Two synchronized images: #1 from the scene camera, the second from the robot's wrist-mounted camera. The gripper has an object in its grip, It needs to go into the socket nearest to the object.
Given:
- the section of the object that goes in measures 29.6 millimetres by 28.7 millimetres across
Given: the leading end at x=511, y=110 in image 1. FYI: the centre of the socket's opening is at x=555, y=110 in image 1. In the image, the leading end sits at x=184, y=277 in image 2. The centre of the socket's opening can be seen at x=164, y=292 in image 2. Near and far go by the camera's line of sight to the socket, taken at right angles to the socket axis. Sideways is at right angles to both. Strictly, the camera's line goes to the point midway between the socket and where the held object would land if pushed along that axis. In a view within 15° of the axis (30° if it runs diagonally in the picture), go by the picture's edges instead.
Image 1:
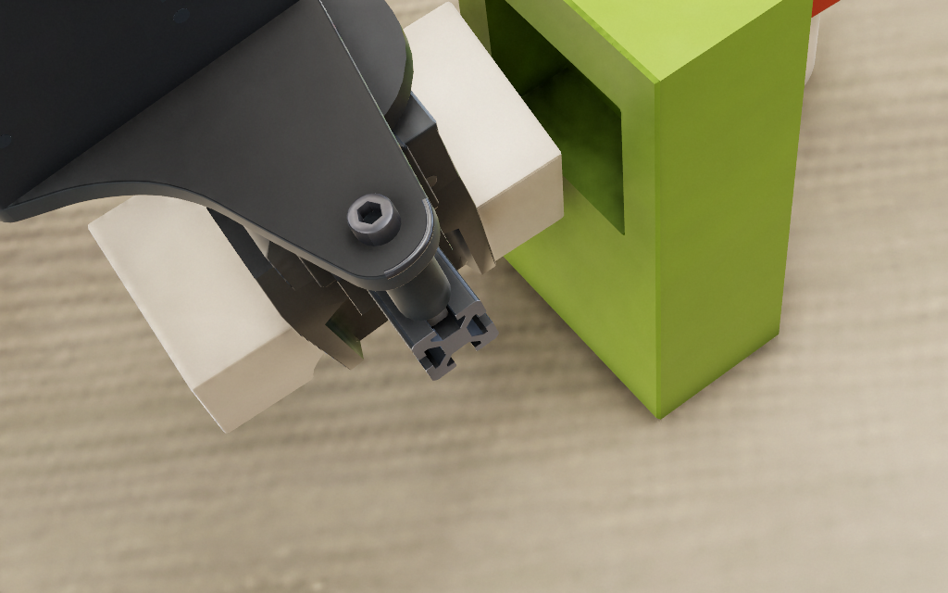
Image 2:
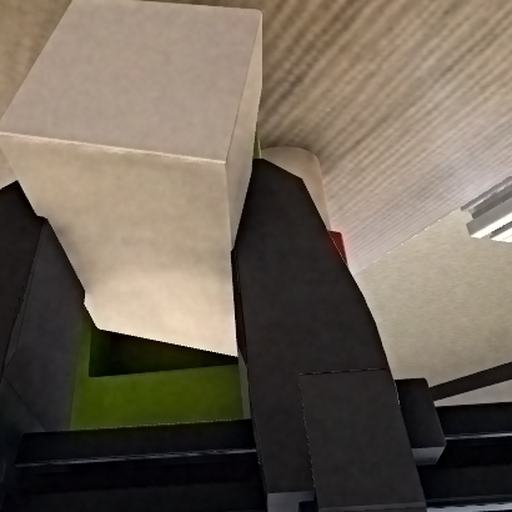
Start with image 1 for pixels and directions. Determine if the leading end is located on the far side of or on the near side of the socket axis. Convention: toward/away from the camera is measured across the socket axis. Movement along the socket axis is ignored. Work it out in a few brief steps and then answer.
Image 1: leading end at x=511, y=110, socket at x=555, y=110
Image 2: leading end at x=184, y=277, socket at x=164, y=292
Let g be the gap along the axis, d the offset away from image 1's camera, and s the offset downward in image 1
s ≈ -3.6 mm
In image 1 it looks 5.5 mm out along the axis: 0.94 g + 0.35 d = 5.5
In image 2 it looks 5.2 mm across the axis (right is positive): 0.91 d - 0.42 s = 5.2
Solving: g = 4.3 mm, d = 4.1 mm
Final answer: Far side
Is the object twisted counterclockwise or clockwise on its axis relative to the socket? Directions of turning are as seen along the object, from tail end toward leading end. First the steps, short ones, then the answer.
Across its leading end, its midline runs from x=458, y=37 to x=566, y=185
Matched to the socket, that would run from x=461, y=49 to x=564, y=174
So it's rolled about 15° clockwise
Final answer: Clockwise
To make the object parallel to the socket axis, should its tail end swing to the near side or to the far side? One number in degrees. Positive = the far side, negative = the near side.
-8
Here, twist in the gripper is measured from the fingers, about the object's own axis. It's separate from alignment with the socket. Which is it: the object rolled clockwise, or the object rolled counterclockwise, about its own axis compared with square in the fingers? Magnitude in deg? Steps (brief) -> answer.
Across its leading end, its midline runs from x=458, y=37 to x=566, y=185
Square in the fingers, that would run from x=461, y=49 to x=564, y=174
So it's rolled about 15° clockwise
Final answer: Clockwise, 15 degrees
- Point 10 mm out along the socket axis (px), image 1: x=502, y=144
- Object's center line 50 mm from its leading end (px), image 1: x=233, y=286
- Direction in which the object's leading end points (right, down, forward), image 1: [0.83, -0.54, 0.13]
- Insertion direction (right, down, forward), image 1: [0.80, -0.54, 0.26]
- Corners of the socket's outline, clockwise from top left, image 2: x=97, y=233, x=232, y=217, x=244, y=363, x=88, y=377
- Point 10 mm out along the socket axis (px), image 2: x=154, y=277
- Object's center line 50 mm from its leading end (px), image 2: x=152, y=126
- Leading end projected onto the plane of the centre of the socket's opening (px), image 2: x=188, y=284
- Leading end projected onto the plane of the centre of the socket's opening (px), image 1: x=534, y=95
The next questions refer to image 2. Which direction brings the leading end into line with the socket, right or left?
Left
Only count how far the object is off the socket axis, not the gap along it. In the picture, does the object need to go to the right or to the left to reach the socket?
It needs to go to the left.
